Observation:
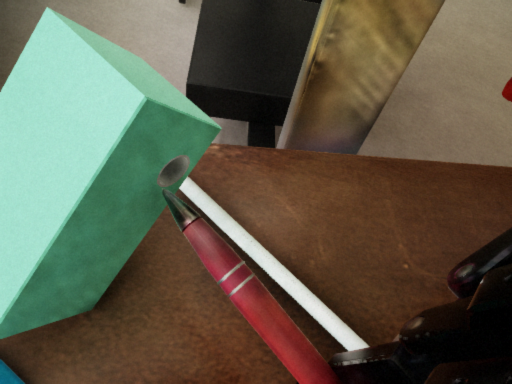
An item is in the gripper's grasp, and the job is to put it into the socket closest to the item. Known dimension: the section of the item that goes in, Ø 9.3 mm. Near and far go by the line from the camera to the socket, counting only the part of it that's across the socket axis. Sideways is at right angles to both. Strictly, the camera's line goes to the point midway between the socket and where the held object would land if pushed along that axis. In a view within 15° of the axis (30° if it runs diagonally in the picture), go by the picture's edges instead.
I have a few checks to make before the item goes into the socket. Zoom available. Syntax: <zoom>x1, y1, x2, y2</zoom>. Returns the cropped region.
<zoom>80, 140, 210, 270</zoom>
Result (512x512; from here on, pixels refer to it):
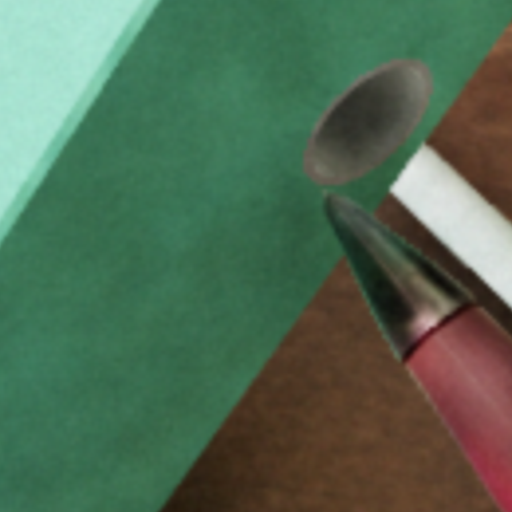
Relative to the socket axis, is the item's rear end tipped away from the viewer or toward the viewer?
Away
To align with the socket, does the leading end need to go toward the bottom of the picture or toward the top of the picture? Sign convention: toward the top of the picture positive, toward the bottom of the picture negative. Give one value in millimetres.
6.9
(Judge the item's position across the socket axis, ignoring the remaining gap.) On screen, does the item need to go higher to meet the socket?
Yes
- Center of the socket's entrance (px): [369, 123]
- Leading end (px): [322, 188]
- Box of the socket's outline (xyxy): [311, 66, 424, 178]
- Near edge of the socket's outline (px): [345, 96]
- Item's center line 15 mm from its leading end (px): [429, 319]
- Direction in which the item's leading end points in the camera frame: [-0.65, -0.75, 0.15]
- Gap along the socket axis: 0.1 mm
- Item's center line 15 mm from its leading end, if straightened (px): [434, 302]
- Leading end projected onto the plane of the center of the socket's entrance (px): [321, 187]
